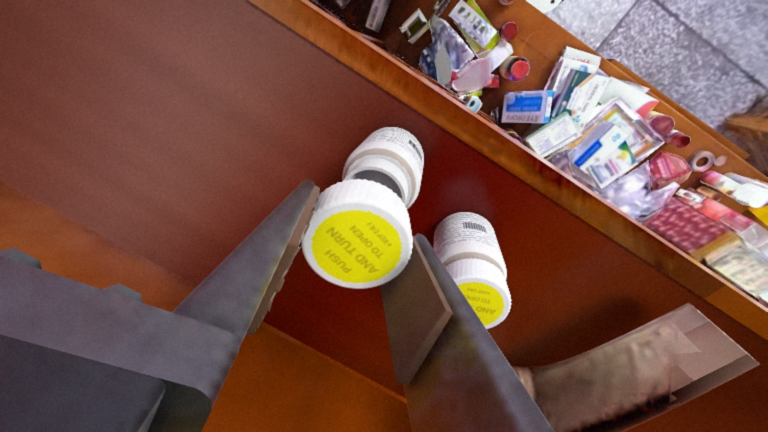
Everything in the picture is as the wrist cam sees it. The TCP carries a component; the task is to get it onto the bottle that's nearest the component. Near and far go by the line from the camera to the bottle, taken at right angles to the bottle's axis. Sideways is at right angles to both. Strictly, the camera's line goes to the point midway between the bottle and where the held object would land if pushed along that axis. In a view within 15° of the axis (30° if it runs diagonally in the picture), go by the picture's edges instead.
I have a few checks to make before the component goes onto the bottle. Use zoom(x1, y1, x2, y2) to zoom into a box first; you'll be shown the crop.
zoom(280, 140, 450, 310)
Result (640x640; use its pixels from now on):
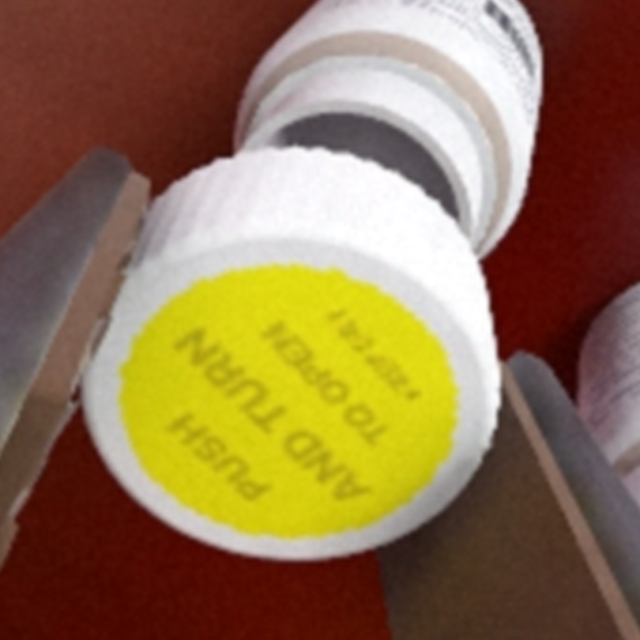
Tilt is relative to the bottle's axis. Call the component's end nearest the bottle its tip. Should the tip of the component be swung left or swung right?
It should be swung right.
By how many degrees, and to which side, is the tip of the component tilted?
10° to the left
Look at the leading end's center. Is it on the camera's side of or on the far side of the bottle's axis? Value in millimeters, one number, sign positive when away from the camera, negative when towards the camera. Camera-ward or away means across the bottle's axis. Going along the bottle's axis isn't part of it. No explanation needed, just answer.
-1.9
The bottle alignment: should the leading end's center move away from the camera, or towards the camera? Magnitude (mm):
1.9 mm away
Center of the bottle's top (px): (346, 222)
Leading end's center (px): (300, 320)
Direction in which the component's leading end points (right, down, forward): [-0.01, -0.51, 0.86]
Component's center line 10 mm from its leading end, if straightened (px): (274, 371)
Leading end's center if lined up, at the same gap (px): (290, 333)
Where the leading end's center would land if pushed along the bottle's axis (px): (354, 210)
